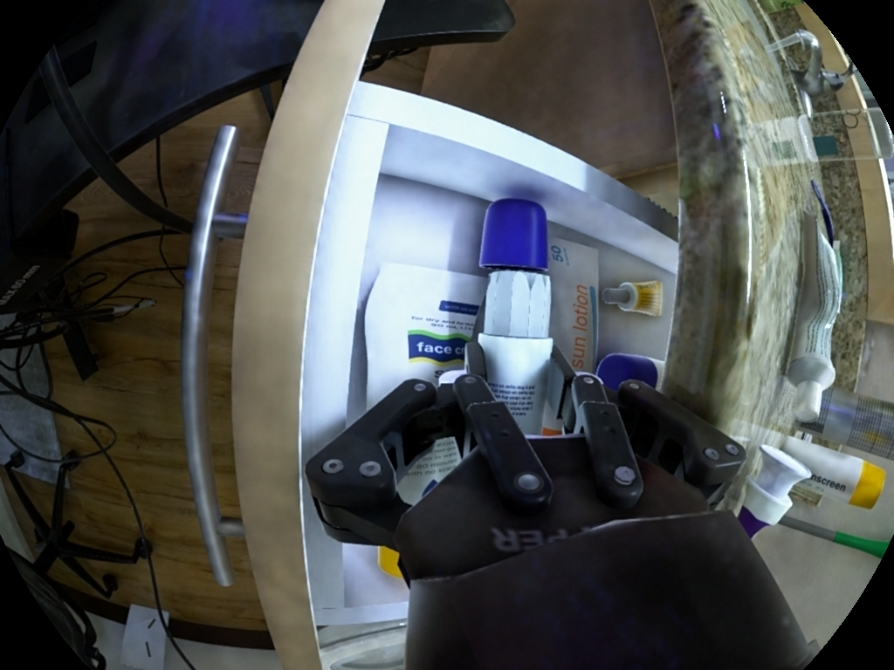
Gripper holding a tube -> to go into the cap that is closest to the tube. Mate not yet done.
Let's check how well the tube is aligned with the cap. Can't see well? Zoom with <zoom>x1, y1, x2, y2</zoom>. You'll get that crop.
<zoom>400, 160, 620, 380</zoom>
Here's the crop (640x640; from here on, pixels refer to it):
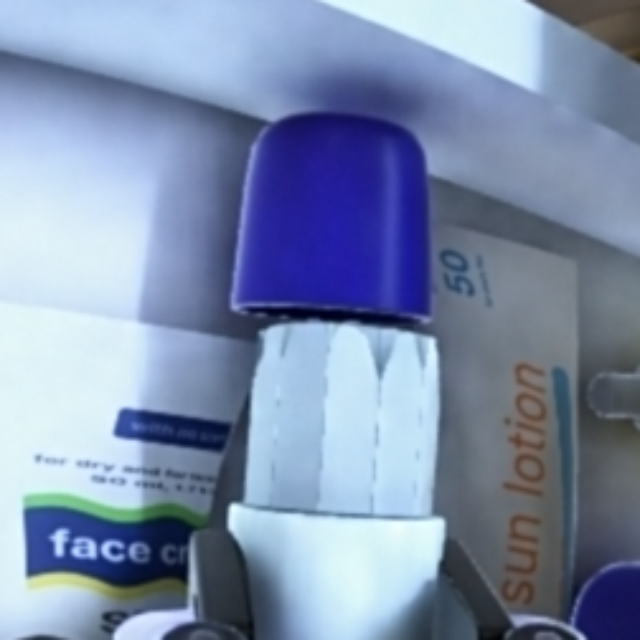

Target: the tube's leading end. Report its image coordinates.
(346, 336)

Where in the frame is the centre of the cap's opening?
(330, 314)

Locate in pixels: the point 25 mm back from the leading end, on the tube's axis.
(337, 482)

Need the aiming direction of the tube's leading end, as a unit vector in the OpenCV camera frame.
[0.06, -1.00, -0.06]

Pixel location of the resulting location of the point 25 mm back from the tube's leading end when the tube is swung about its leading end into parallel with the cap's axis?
(335, 481)

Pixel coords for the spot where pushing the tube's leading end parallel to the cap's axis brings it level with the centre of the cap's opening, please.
(347, 312)

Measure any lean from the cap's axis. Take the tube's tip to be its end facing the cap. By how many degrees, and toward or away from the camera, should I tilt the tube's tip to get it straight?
5 degrees, toward the camera.

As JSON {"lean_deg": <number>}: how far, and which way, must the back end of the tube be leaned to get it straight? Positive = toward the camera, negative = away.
{"lean_deg": -5}

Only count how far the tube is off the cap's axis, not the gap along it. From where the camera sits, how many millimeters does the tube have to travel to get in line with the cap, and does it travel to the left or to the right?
3 mm, to the left

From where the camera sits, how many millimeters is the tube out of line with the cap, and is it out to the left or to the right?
3 mm, to the right

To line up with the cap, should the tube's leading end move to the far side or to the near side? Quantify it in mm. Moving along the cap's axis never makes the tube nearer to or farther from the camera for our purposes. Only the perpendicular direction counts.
Unclear from this view: somewhere between 2 mm to the far side and 29 mm to the far side. I'd look again from closer, or from another side.
